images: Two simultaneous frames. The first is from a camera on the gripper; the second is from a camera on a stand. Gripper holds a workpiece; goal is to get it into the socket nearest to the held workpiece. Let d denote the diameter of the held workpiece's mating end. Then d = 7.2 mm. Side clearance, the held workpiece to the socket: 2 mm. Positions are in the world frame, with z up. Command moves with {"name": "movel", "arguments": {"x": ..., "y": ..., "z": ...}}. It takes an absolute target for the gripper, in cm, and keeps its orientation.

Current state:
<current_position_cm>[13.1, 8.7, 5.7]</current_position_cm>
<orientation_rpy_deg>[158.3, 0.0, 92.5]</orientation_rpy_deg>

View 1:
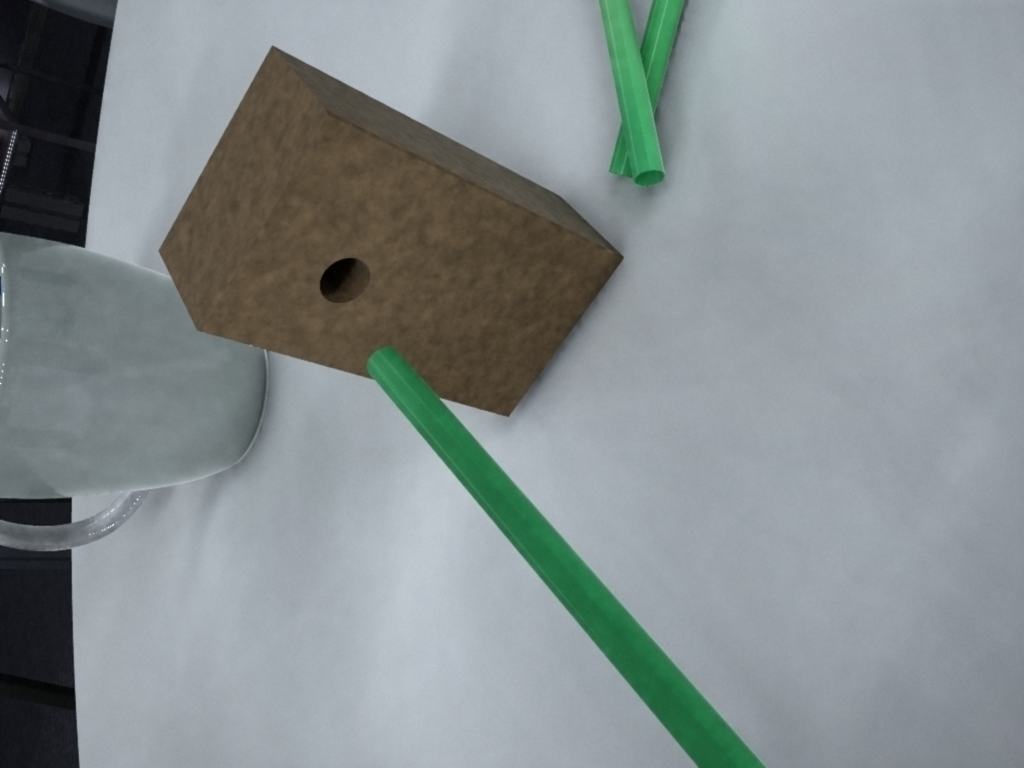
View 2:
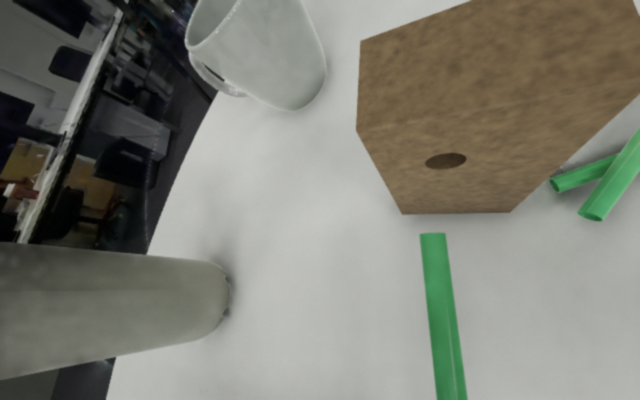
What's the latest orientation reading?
[158.3, 0.0, 92.5]
